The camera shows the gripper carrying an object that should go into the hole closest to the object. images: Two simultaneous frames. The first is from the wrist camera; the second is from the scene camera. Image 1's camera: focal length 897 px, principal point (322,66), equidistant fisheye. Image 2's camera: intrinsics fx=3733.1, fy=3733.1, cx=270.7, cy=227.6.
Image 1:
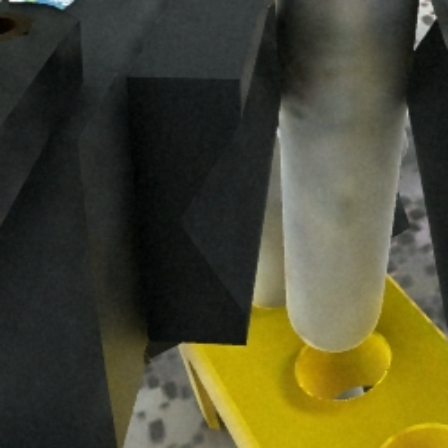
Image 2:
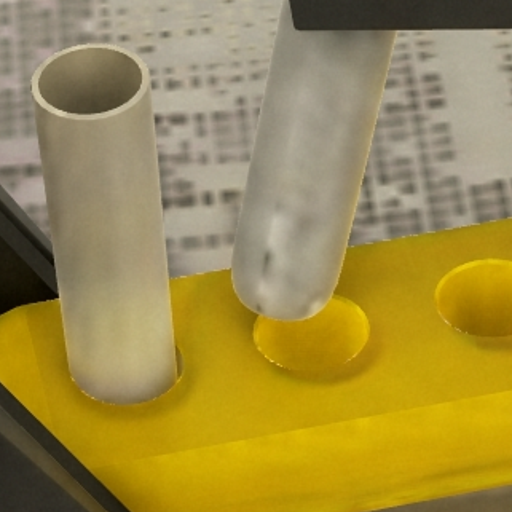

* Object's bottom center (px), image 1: (333,323)
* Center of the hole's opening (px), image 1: (342,361)
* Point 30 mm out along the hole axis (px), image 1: (299,237)
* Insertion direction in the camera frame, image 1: [0.23, 0.83, 0.51]
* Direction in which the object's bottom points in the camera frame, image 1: [-0.02, 0.75, 0.66]
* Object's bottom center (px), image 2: (277,302)
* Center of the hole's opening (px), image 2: (311,330)
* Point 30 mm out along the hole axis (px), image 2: (302,174)
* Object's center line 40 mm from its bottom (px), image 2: (329,62)
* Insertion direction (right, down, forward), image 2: [0.05, 0.75, 0.66]
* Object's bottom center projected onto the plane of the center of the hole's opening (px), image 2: (279,328)
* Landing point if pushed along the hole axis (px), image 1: (339,342)

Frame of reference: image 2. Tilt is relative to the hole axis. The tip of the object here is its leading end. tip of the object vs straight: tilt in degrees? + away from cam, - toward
-11°

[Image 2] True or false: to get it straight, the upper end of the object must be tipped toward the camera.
True

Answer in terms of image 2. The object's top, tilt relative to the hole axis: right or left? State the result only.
Right

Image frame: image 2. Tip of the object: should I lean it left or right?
Right.

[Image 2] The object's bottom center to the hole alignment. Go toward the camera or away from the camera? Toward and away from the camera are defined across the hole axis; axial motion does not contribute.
Toward

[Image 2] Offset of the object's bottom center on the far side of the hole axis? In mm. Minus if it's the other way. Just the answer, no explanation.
0.9
